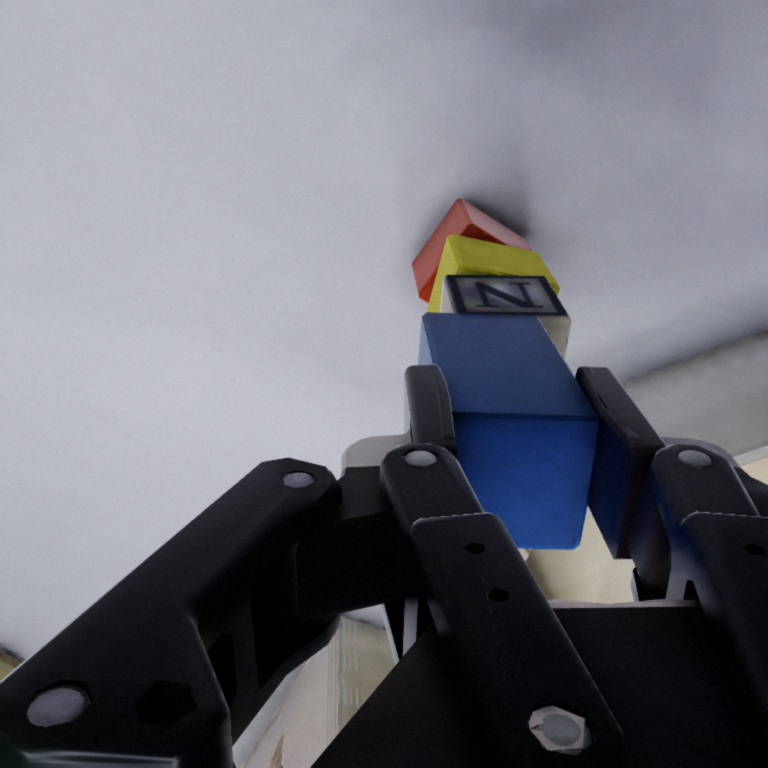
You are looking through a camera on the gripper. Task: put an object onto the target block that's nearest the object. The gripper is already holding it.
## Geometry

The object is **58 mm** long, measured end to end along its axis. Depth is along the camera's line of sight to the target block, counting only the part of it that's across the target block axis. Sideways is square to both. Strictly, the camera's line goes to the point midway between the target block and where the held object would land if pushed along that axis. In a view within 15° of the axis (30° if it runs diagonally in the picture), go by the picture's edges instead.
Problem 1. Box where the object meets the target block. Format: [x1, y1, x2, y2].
[310, 200, 640, 530]
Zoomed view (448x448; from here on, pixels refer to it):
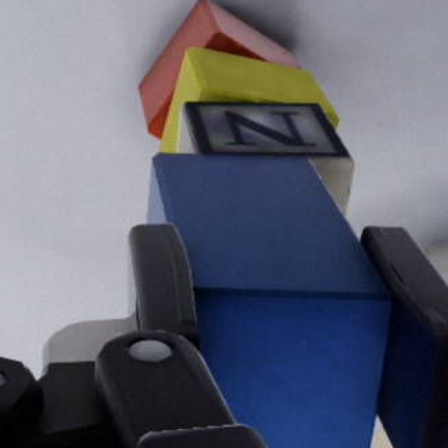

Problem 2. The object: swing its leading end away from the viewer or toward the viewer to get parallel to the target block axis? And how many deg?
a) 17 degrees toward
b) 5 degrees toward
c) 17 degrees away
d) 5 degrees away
b

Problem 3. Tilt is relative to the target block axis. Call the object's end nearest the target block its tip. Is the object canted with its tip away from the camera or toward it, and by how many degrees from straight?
Tip away from the camera, 5°

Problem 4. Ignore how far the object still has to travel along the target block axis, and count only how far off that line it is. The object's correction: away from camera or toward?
Away from the camera.

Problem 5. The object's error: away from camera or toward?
Toward the camera.

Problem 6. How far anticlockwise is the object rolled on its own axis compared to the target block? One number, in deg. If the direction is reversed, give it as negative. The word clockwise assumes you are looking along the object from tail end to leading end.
-1

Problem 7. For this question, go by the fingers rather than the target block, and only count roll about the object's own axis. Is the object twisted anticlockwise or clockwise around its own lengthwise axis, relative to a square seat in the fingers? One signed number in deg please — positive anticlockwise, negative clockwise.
-2
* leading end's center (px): (224, 228)
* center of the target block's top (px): (268, 228)
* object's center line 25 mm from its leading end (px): (243, 285)
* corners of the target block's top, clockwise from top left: (198, 155), (357, 158), (334, 296), (185, 295)
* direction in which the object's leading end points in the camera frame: [-0.03, -0.40, 0.92]
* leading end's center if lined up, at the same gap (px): (272, 239)
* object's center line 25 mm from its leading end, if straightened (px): (246, 297)
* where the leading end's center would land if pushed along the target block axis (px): (220, 218)
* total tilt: 5 degrees
